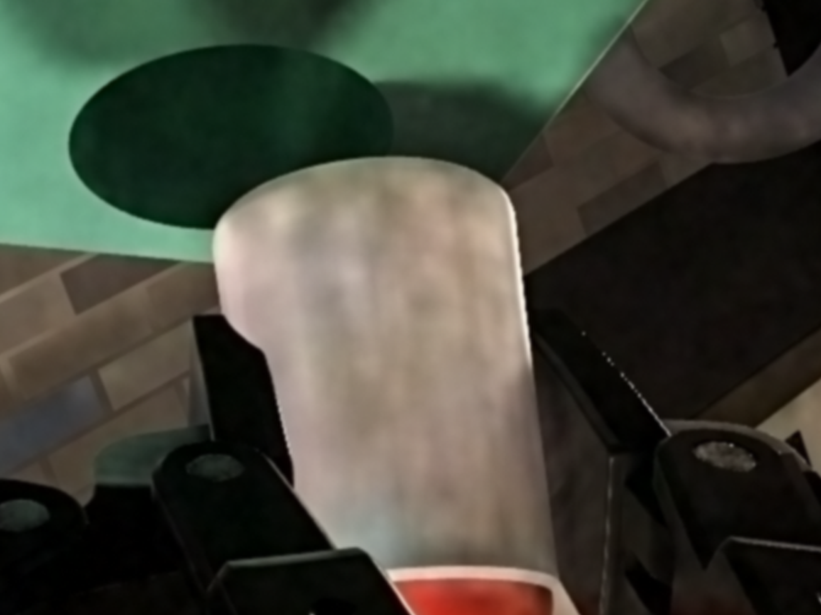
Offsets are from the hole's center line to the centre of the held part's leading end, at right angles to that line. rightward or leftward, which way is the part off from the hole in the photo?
rightward

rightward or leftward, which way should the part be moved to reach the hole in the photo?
leftward

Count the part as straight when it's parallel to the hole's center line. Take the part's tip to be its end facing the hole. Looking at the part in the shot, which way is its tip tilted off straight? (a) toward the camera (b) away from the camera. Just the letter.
a

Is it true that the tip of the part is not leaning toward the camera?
No

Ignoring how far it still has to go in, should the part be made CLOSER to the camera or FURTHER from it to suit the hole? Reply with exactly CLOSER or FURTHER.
CLOSER
